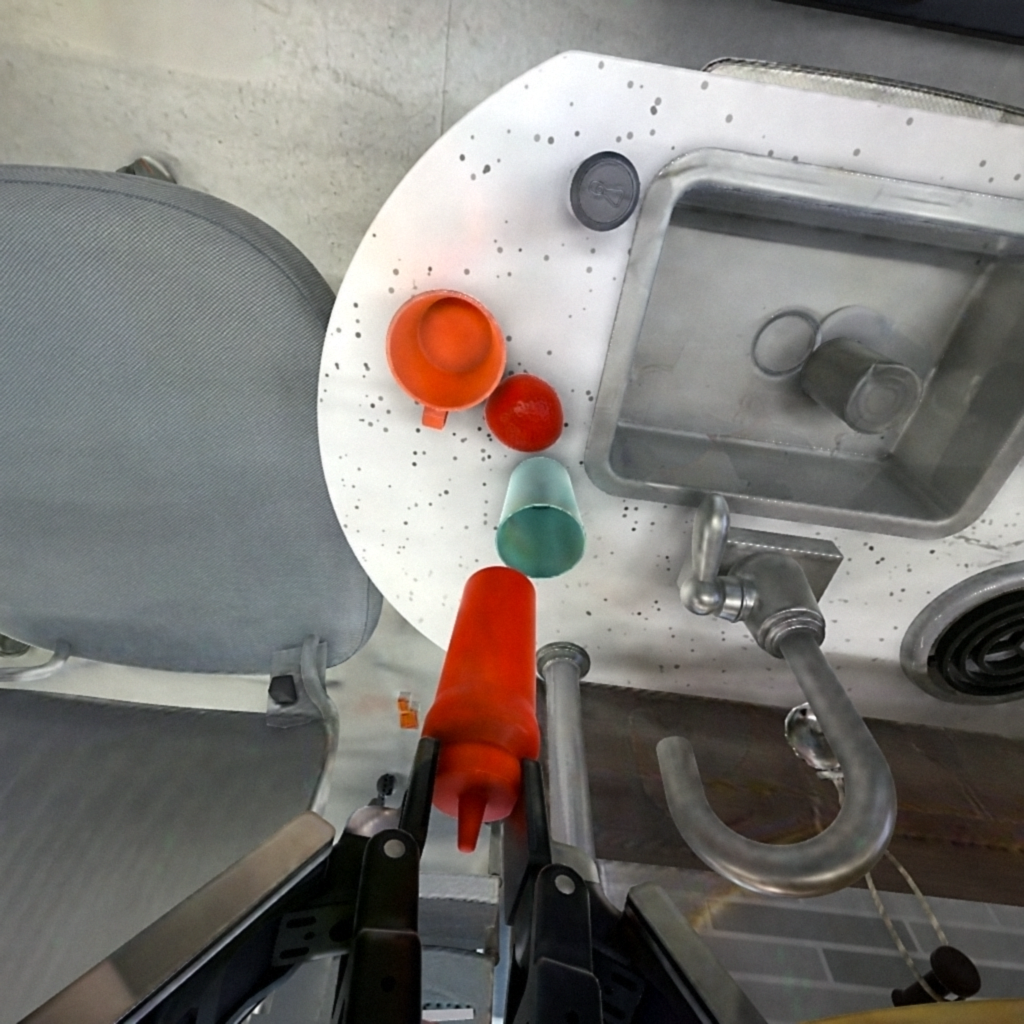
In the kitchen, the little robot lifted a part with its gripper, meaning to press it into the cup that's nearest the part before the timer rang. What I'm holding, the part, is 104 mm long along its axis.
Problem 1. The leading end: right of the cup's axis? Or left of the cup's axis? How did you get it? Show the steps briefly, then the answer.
Leading end at x=500, y=592, cup at x=540, y=543
Gap along the axis ≈ 56.2 mm
Pushed straight in, it lands at x=506, y=522
Its miss has a component of 35.2 px left
Scale that way ≈ 1.91 px/mm
Offset = 35.2 / 1.91 = 18.4 mm
Answer: left
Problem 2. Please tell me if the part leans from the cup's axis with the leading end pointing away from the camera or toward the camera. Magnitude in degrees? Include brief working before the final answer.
Leading end at x=500, y=592
50 mm back along its center line: x=487, y=686
If it were straight, that would be at x=491, y=685
The difference has a component of 1.6 px away from the camera
At about 1.97 px/mm, that's 1.6 / 1.97 = 0.8 mm
Its back end leans asin(0.8 / 50) = 1° that way, so its leading end points toward the camera
Answer: 1° toward
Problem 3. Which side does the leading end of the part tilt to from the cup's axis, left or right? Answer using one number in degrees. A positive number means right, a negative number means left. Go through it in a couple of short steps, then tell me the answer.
Leading end at x=500, y=592
50 mm back along its center line: x=487, y=686
If it were straight, that would be at x=491, y=685
The difference has a component of 4.3 px left
At about 2.86 px/mm, that's 4.3 / 2.86 = 1.5 mm
Its back end leans asin(1.5 / 50) = 2° that way, so its leading end points right
Answer: +2
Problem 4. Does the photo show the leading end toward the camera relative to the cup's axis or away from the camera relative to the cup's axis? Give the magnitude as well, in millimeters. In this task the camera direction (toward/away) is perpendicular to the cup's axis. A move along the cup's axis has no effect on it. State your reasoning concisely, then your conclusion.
Leading end at x=500, y=592, cup at x=540, y=543
Gap along the axis ≈ 56.2 mm
Pushed straight in, it lands at x=506, y=522
Its miss has a component of 19.0 px toward the camera
Scale that way ≈ 1.6 px/mm
Offset = 19.0 / 1.6 = 11.9 mm
Answer: 11.9 mm toward
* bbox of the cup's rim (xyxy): [497, 505, 584, 577]
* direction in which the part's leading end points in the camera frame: [0.07, -0.53, 0.85]
